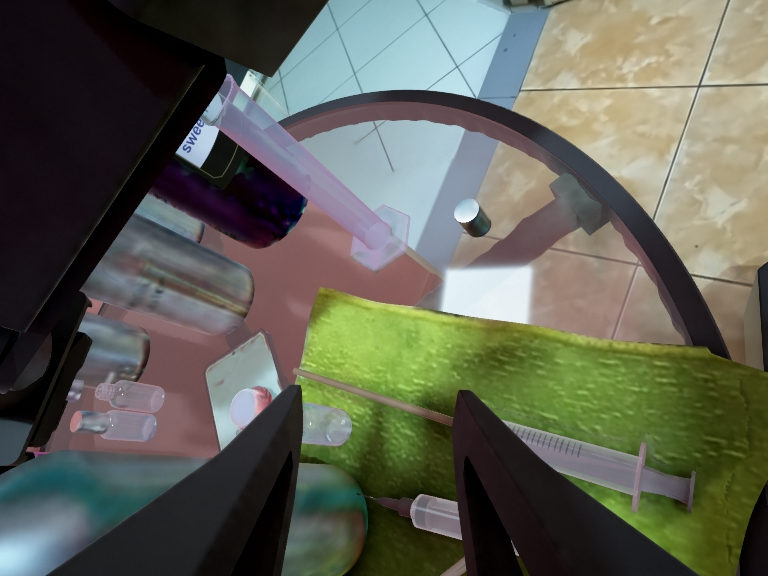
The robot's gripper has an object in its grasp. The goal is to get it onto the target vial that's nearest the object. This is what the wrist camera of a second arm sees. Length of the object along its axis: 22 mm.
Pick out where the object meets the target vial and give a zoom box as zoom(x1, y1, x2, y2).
zoom(60, 340, 160, 440)
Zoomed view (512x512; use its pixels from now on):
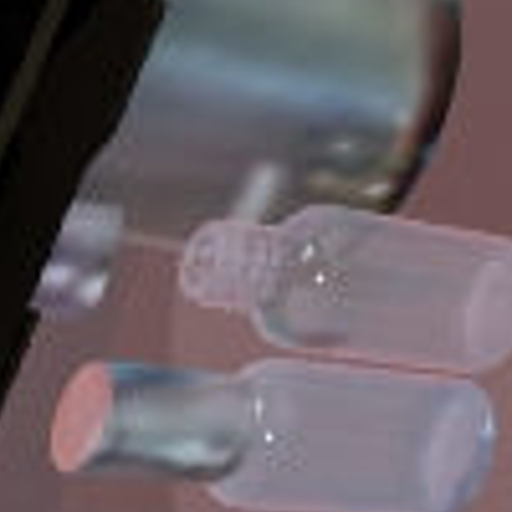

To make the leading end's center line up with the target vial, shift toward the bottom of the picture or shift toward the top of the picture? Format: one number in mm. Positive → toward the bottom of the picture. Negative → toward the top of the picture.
-2.8

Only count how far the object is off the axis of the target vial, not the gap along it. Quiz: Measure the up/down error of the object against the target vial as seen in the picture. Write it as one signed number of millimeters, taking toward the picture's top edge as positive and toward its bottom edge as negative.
-2.8 mm

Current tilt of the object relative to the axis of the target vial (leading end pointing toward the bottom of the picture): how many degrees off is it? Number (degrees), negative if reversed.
-2

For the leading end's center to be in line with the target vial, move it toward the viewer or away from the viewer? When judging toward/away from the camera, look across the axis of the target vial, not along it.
Away

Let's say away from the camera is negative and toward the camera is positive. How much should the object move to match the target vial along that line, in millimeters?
-6.4 mm

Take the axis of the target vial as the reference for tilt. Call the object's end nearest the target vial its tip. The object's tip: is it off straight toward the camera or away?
Toward, by 20°.

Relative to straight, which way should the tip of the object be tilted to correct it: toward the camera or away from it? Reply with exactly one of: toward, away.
away

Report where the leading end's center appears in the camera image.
(105, 263)

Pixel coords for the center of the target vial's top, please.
(202, 259)

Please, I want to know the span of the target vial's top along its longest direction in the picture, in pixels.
83 px

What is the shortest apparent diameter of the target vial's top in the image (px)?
39 px

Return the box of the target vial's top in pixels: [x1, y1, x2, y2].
[179, 220, 225, 299]

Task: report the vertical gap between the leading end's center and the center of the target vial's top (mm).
16.9 mm

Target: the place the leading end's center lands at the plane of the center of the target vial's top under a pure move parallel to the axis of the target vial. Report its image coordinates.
(216, 280)
